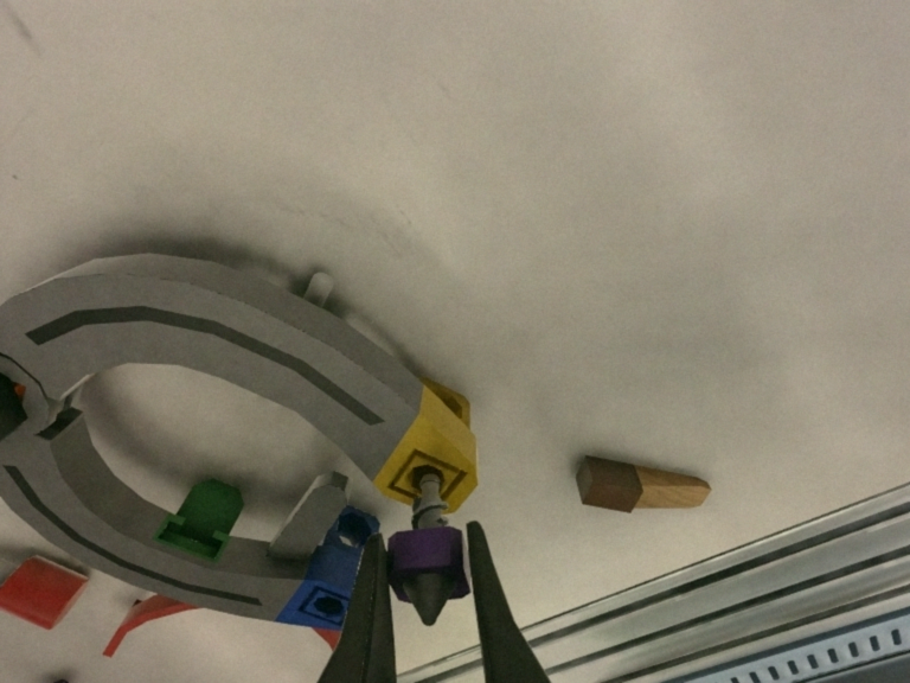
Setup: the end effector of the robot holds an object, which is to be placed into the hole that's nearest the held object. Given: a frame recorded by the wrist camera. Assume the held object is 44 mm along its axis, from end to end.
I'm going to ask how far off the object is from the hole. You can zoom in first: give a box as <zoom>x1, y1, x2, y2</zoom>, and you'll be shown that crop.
<zoom>340, 420, 520, 600</zoom>
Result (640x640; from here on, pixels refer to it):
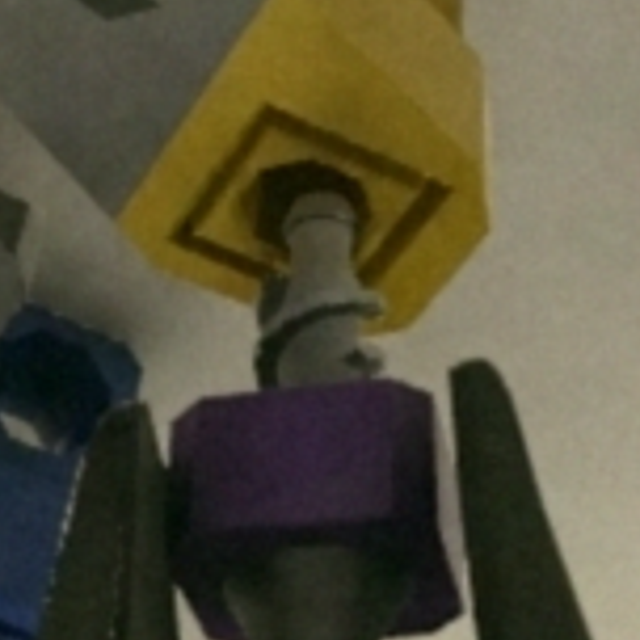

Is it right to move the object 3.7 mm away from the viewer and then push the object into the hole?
No. Tilt the object's tail end 4° to the left and 10° toward the viewer, pivoting on its leading end. Then make that move, and slide it straight in.
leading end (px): [321, 206]
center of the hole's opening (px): [305, 215]
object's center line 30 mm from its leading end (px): [317, 534]
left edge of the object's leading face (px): [287, 205]
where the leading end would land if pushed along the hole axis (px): [323, 187]
